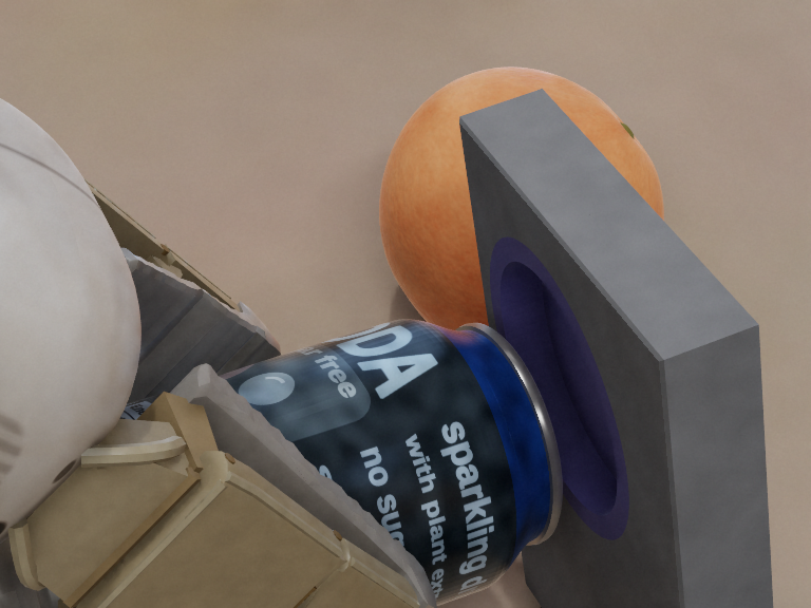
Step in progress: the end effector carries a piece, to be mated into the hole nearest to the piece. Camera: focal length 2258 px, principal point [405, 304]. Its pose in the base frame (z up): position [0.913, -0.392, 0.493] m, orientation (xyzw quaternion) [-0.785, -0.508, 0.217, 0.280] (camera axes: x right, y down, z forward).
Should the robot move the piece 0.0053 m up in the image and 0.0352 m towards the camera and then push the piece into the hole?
Not yet. Swing the piece's back end 2° down in the image and 9° away from the camera, pivoting on its leading end. Then make that move, and slide it straight in.
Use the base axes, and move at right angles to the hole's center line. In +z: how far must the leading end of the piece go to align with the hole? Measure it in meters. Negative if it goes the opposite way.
0.0315
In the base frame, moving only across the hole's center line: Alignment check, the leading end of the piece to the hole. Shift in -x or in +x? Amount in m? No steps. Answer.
0.0165 m +x
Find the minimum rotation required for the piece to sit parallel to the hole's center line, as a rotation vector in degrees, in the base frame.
[9, 0, -4]
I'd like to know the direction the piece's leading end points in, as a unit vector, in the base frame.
[-0.06, 0.99, -0.15]
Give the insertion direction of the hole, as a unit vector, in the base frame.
[0.00, 1.00, 0.00]
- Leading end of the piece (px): [506, 432]
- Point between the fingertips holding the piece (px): [314, 511]
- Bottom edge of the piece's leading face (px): [542, 542]
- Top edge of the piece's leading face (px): [469, 323]
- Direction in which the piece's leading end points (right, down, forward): [0.89, -0.27, 0.37]
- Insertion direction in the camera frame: [0.92, -0.33, 0.22]
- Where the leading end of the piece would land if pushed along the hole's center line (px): [527, 424]
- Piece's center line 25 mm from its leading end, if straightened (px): [409, 468]
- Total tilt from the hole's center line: 9°
